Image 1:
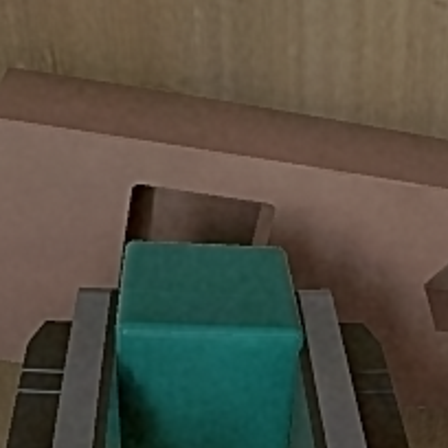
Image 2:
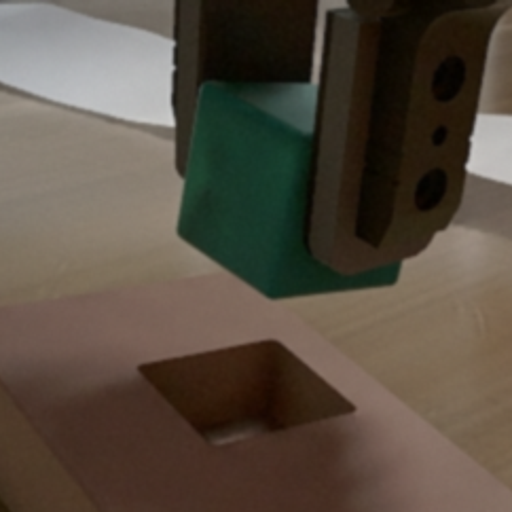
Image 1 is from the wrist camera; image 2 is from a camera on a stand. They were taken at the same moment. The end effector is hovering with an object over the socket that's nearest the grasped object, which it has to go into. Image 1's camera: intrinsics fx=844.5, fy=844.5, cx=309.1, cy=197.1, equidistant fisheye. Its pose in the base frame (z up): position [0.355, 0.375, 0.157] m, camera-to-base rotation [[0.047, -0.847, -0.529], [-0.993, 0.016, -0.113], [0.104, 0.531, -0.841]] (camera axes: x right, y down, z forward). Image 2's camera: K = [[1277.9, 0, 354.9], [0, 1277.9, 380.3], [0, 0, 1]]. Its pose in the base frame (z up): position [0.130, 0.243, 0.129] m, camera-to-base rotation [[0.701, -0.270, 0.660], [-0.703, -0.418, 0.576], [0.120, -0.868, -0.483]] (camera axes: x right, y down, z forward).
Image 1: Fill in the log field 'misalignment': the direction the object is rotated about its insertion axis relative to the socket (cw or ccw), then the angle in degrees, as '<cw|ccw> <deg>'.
ccw 6
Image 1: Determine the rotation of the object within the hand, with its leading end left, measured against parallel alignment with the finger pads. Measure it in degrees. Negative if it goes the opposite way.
0
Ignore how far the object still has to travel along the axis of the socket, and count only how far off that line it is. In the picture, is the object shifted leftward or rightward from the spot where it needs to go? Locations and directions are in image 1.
It's shifted rightward.
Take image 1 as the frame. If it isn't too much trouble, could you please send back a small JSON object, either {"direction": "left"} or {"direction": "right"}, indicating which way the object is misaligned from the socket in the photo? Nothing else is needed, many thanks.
{"direction": "right"}
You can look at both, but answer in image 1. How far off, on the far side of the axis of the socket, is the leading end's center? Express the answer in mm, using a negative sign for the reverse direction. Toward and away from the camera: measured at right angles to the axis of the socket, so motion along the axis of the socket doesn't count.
-5
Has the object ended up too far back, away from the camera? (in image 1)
No
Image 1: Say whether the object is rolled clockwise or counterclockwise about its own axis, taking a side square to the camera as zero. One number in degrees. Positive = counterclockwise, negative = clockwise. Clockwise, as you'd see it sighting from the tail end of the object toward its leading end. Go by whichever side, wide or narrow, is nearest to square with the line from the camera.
-5
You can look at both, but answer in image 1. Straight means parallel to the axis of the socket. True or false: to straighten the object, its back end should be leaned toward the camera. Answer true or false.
false
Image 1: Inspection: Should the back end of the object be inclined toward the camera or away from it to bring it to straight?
The back end should be inclined 7° away from the camera.
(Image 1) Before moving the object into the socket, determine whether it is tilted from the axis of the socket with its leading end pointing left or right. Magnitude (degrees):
Left, 1°
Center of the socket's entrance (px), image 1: (193, 254)
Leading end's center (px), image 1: (202, 310)
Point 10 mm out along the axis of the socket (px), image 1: (192, 285)
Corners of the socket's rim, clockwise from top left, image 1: (132, 182), (277, 204), (248, 317), (116, 299)
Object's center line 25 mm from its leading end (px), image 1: (206, 403)
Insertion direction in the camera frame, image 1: [-0.10, -0.53, 0.84]
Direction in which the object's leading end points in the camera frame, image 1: [-0.13, -0.43, 0.89]
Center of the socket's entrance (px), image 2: (245, 388)
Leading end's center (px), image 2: (285, 262)
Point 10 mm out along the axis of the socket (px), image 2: (250, 335)
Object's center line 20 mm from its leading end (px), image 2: (310, 142)
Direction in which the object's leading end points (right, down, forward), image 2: [-0.21, 0.88, 0.42]
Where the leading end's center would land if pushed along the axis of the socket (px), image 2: (273, 385)
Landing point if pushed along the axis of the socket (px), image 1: (201, 234)
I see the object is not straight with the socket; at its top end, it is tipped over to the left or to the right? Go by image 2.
It is tipped to the right.
